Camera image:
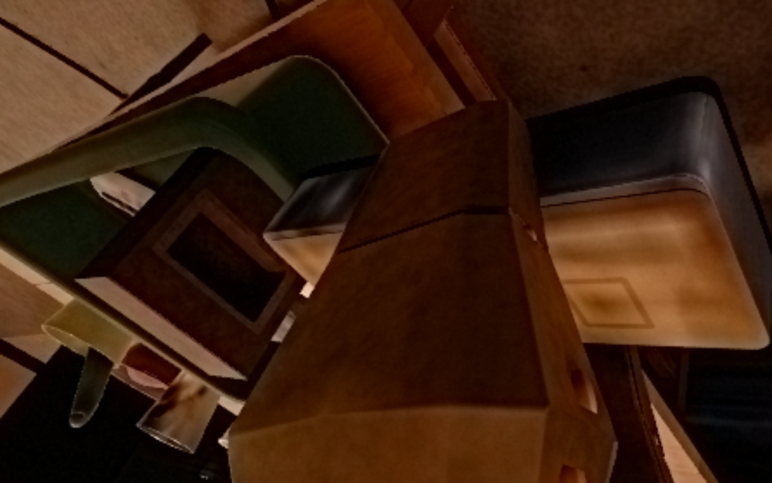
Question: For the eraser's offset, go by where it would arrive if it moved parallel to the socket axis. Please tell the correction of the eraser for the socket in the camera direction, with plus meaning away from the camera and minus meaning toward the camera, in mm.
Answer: +24.7 mm

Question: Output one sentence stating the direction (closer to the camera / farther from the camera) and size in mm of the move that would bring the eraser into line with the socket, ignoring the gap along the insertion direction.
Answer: Move it 24.7 mm farther from the camera.

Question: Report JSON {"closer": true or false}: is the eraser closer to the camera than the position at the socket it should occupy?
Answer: {"closer": true}
